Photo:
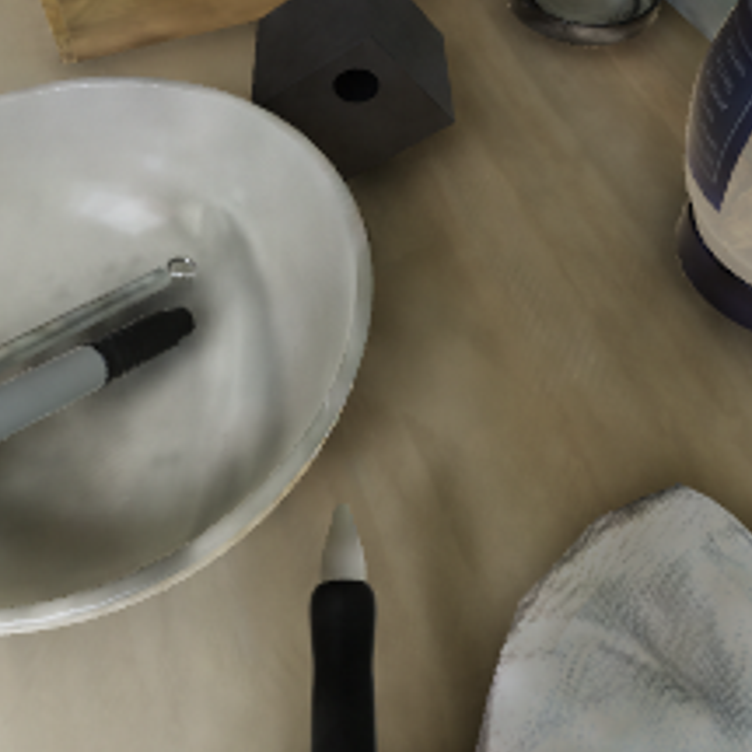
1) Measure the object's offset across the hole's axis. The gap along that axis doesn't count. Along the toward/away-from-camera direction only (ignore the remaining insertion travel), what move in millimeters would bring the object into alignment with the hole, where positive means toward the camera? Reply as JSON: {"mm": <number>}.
{"mm": -2.8}
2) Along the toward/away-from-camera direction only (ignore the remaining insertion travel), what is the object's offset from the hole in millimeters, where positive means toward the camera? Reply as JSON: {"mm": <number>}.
{"mm": 2.8}
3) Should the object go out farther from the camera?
Yes
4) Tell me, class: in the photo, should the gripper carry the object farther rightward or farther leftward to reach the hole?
It should carry it farther rightward.
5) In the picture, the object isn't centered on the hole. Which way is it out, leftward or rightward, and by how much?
Leftward, 5.6 mm
